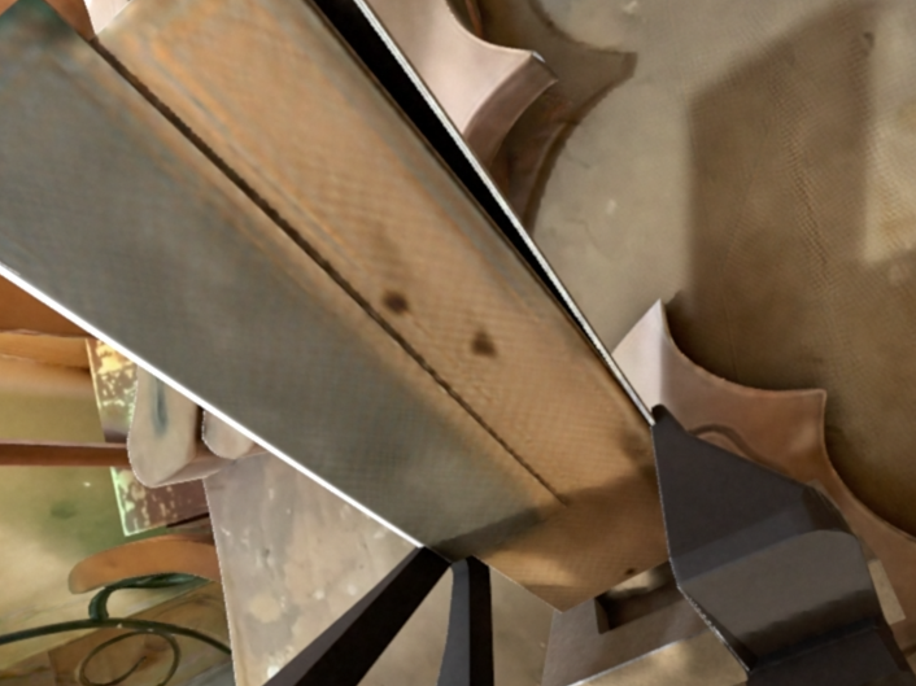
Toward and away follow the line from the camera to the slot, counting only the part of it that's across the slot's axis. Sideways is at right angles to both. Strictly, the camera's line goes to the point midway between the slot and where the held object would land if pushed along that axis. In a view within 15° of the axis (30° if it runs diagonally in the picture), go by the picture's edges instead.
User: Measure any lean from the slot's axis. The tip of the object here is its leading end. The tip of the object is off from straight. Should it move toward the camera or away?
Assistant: toward
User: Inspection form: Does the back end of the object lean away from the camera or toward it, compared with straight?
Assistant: The back end leans 13.8° toward the camera.
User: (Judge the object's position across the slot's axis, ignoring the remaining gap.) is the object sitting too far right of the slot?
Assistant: no
